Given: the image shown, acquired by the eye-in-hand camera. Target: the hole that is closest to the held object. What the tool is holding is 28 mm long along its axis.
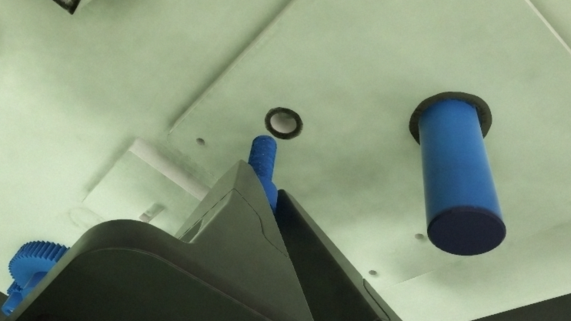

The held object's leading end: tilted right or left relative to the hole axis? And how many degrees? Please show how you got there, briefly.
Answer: Leading end at x=264, y=144
10 mm back along its center line: x=260, y=166
If it were straight, that would be at x=257, y=165
The difference has a component of 3.1 px right
At about 3.34 px/mm, that's 3.1 / 3.34 = 0.9 mm
Its back end leans asin(0.9 / 10) = 5° that way, so its leading end points left
Answer: Left, 5°
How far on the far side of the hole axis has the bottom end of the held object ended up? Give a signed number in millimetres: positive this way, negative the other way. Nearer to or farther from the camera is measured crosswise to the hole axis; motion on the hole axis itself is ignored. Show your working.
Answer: Leading end at x=264, y=144, hole at x=283, y=123
Gap along the axis ≈ 7.8 mm
Pushed straight in, it lands at x=269, y=129
Its miss has a component of 9.9 px away from the camera
Scale that way ≈ 2.38 px/mm
Offset = 9.9 / 2.38 = 4.2 mm
Answer: 4.2
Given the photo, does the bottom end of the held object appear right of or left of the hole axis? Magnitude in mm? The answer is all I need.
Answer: Left, 3.6 mm
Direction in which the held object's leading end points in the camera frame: [0.13, -0.64, 0.76]
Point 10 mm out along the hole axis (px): x=277, y=143
